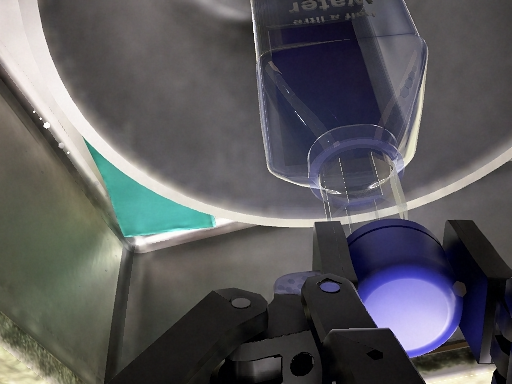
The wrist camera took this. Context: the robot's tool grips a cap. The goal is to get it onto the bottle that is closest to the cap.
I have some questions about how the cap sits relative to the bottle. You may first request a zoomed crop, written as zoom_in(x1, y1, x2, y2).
zoom_in(250, 100, 490, 340)
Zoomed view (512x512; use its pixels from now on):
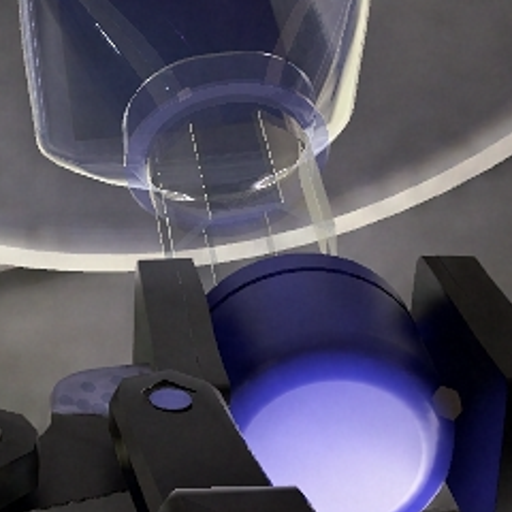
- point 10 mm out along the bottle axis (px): (264, 317)
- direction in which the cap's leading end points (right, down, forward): [0.03, -0.41, 0.91]
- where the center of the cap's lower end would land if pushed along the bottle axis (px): (269, 251)
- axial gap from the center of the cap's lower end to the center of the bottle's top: 19.0 mm

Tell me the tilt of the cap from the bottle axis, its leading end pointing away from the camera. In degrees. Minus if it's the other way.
+22.6

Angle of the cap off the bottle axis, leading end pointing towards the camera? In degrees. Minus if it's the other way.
-22.6

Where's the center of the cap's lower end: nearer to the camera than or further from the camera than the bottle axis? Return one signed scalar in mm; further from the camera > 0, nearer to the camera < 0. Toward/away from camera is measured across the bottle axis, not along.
-1.6
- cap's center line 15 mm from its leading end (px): (317, 422)
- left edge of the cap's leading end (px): (181, 385)
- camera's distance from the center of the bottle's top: 19.0 cm
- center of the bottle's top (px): (251, 263)
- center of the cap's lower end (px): (296, 358)
